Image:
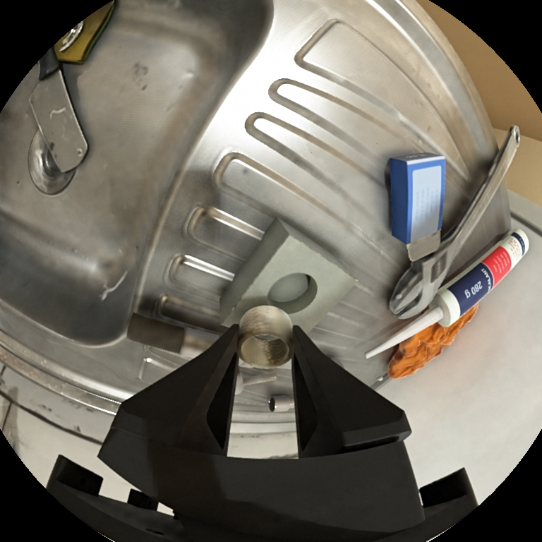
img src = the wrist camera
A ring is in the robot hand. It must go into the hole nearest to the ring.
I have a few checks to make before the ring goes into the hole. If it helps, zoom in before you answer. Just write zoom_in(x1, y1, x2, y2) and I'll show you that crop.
zoom_in(150, 220, 320, 390)
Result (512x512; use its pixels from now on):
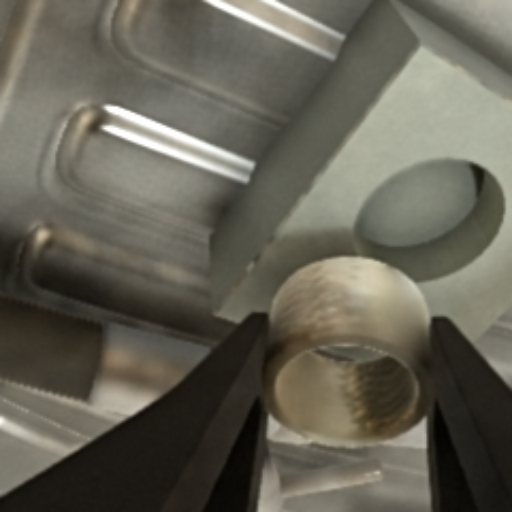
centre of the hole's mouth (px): [431, 224]
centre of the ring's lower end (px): [350, 317]
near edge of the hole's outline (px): [413, 163]
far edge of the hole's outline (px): [446, 276]
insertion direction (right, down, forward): [-0.21, -0.53, 0.82]
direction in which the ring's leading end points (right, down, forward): [0.01, -0.46, 0.89]
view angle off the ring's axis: 42°
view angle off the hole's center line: 43°
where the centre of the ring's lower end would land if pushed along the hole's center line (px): [338, 276]
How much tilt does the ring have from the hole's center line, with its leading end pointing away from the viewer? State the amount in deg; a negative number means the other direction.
9
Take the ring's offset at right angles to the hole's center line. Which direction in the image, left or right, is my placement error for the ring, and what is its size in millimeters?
Left, 20.8 mm
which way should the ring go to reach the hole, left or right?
right
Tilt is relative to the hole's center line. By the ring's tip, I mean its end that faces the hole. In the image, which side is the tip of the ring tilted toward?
Right
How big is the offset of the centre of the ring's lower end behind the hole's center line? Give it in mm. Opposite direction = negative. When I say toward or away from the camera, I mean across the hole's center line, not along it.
4.7
